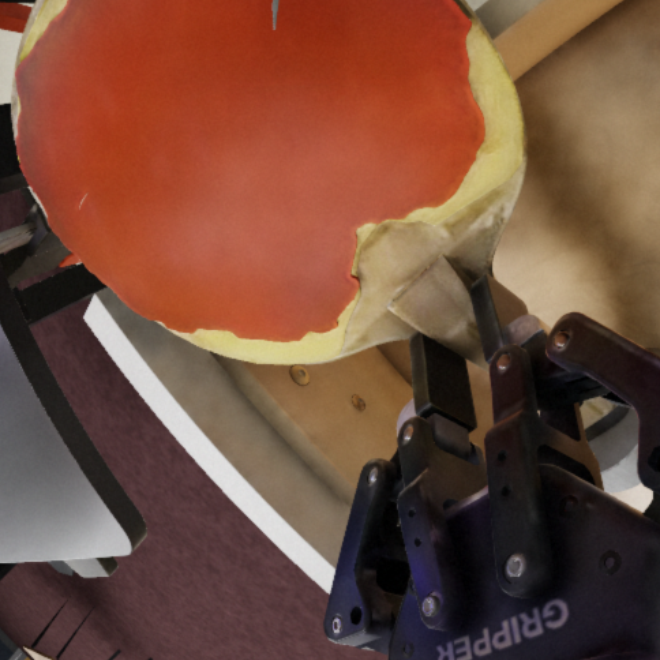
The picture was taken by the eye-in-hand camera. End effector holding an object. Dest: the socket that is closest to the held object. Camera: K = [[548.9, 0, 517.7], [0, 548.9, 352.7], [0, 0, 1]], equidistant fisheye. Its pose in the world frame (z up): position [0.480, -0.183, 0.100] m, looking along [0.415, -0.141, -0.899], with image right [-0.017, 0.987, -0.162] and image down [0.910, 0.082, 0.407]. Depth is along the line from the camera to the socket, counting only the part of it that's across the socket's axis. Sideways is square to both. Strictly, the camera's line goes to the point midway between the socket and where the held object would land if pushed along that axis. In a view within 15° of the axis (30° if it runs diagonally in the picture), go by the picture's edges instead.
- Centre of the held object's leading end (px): (591, 401)
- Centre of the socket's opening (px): (593, 408)
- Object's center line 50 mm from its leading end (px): (518, 347)
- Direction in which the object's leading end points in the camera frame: [0.65, 0.48, 0.60]
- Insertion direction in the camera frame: [0.65, 0.46, 0.60]
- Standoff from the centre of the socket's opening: 1.7 mm
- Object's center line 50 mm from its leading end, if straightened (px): (518, 348)
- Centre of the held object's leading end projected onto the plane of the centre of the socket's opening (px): (593, 403)

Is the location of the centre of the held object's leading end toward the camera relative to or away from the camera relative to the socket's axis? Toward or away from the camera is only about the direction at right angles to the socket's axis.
Away

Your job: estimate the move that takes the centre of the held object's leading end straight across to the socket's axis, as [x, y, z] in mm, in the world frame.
[1.5, -0.1, 2.1]

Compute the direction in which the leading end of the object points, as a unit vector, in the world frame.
[0.67, 0.59, -0.45]

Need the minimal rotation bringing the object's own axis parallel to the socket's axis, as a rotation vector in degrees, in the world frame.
[-1, 1, 0]

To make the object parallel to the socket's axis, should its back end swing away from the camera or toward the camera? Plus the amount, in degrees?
Toward, 1°

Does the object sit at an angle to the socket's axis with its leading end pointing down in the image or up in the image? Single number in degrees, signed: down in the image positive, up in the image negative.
+1

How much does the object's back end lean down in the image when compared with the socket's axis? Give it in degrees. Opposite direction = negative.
-1
